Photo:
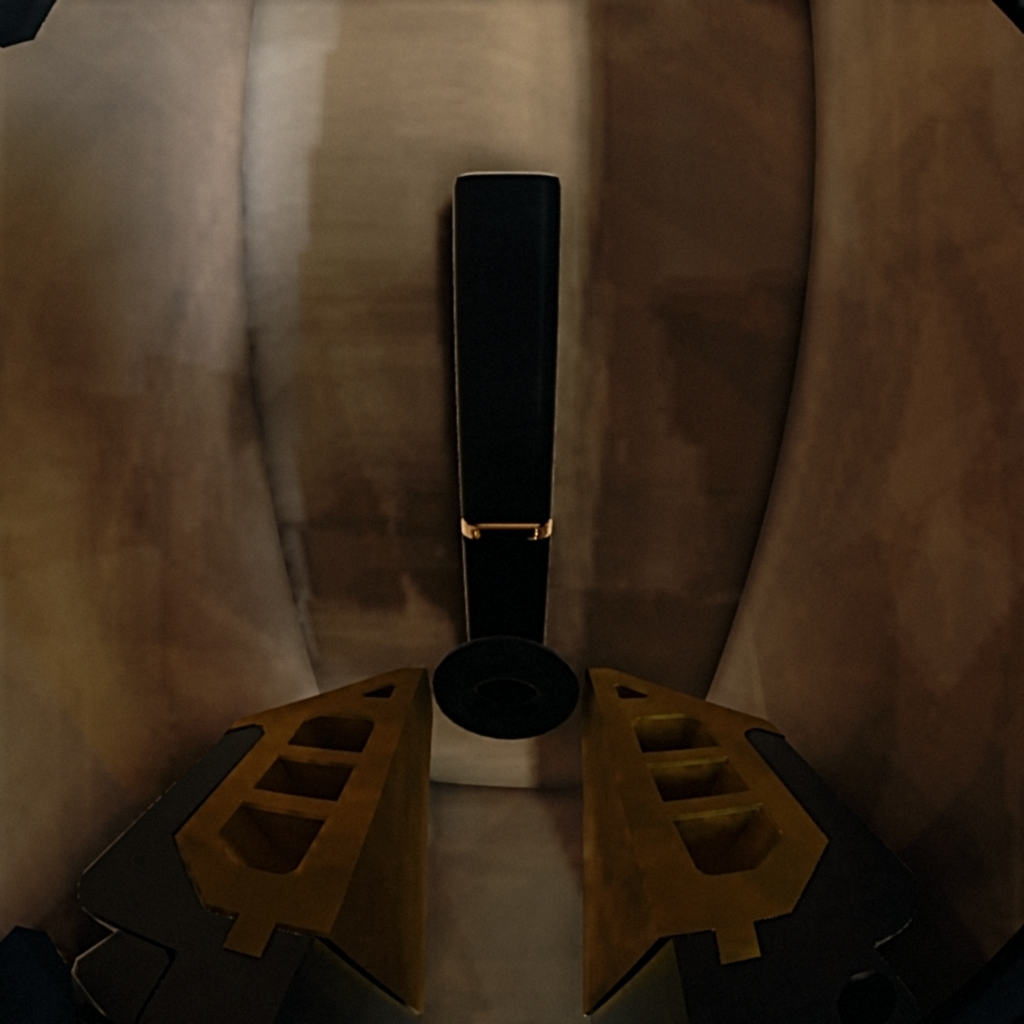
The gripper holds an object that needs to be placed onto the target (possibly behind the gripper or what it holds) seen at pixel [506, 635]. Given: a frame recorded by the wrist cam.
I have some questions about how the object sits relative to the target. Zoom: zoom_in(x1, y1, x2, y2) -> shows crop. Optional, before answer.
zoom_in(330, 400, 700, 770)
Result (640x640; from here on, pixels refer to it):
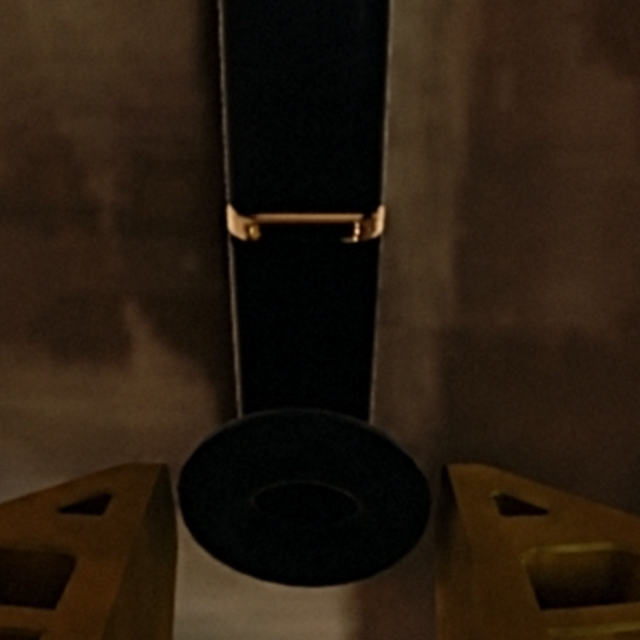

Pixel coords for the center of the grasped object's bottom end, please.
(305, 481)

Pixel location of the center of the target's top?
(304, 407)

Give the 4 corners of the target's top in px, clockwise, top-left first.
(231, 218), (378, 219), (360, 545), (249, 543)

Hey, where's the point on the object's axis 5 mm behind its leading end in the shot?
(304, 518)

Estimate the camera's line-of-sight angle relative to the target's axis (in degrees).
42°

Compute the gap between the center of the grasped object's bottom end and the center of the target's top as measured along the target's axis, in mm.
4 mm

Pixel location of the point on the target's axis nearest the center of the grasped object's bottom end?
(304, 435)

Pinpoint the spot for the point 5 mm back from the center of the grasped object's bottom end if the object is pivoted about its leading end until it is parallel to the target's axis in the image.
(305, 516)

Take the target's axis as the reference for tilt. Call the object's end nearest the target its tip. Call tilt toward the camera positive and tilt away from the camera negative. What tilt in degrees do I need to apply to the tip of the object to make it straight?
-5°

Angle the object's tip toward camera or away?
away

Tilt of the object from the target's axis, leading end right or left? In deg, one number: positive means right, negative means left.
0

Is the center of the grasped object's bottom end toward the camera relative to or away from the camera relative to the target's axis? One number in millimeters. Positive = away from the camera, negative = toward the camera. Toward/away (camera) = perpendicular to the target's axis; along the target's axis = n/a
7

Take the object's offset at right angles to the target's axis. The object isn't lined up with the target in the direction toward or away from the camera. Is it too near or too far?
Too far
